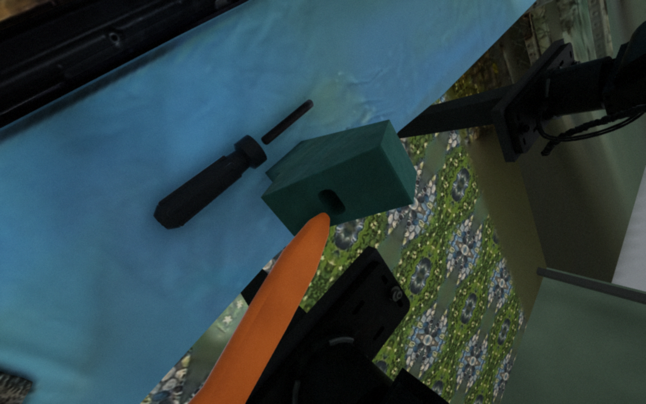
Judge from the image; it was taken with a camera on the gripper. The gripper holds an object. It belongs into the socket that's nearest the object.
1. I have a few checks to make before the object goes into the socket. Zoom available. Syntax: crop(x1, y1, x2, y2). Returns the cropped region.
crop(220, 160, 390, 330)
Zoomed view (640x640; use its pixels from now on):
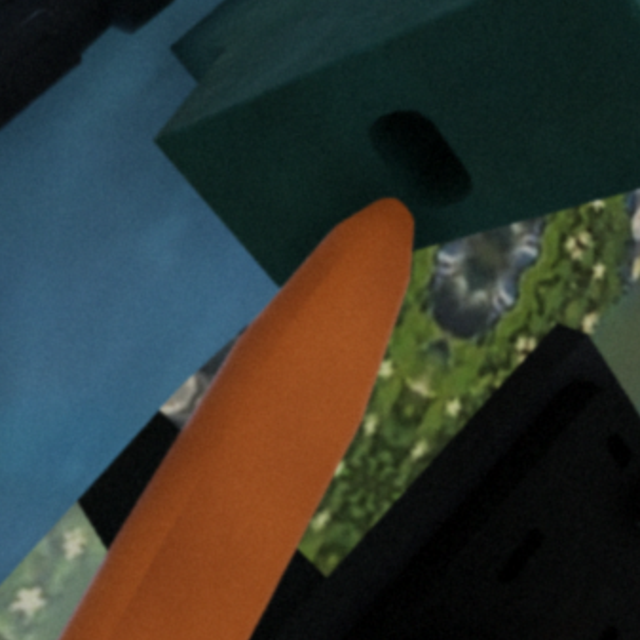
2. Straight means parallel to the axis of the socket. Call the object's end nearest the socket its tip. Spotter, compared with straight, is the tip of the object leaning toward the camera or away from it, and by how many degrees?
Toward the camera, 4.5°
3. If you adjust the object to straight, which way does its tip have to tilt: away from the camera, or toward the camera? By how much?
Away from the camera, 4.5 degrees
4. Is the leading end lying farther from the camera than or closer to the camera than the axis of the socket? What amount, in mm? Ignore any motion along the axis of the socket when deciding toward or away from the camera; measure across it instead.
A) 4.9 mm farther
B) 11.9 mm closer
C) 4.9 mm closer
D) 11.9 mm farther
A
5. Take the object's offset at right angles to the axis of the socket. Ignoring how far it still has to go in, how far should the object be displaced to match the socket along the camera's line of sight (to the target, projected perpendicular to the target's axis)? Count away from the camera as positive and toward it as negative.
-4.9 mm
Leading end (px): (393, 213)
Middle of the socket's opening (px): (420, 160)
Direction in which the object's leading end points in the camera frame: [0.39, -0.64, 0.66]
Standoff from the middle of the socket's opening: 6.3 mm
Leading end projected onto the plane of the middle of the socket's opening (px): (408, 183)
